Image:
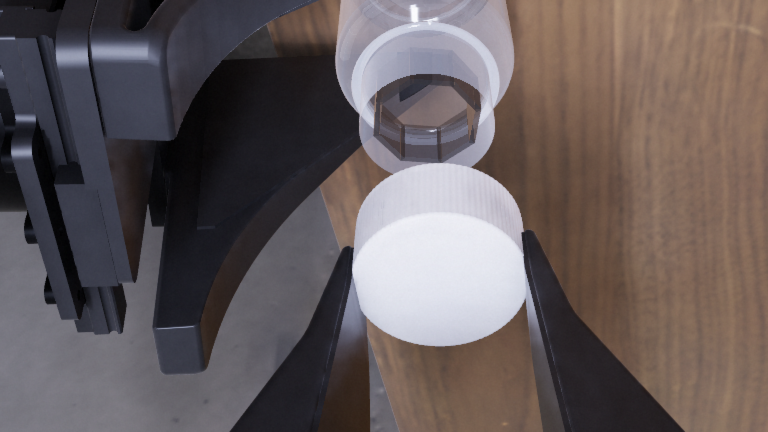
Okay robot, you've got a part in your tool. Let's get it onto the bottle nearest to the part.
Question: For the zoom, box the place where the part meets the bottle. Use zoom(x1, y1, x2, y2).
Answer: zoom(280, 30, 620, 370)
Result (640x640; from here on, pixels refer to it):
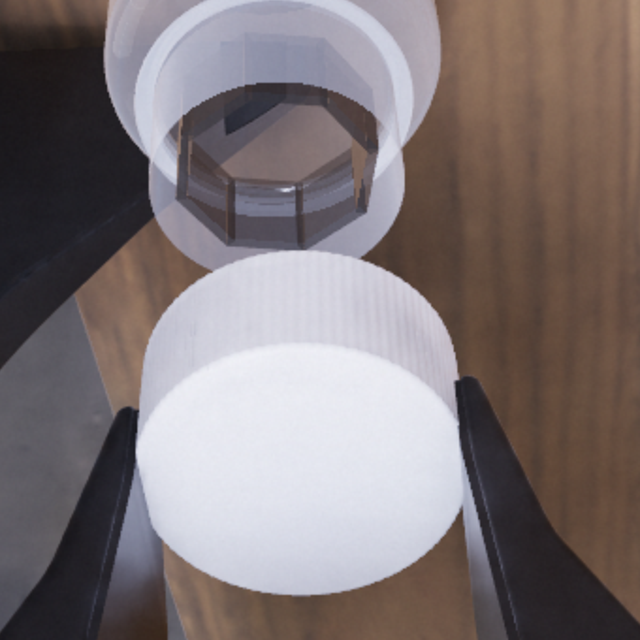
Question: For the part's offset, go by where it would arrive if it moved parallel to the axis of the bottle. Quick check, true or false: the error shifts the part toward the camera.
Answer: False
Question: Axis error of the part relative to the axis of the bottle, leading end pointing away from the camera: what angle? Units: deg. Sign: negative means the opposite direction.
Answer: +7.0
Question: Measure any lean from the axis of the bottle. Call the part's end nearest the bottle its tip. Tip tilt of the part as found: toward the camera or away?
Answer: As found, the tip is tilted 7.0° away from the camera.
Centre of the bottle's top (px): (276, 175)
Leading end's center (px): (298, 379)
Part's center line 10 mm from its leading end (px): (299, 433)
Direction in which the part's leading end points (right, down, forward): [0.04, -0.61, 0.79]
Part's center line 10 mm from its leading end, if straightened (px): (302, 441)
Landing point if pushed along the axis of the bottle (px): (291, 237)
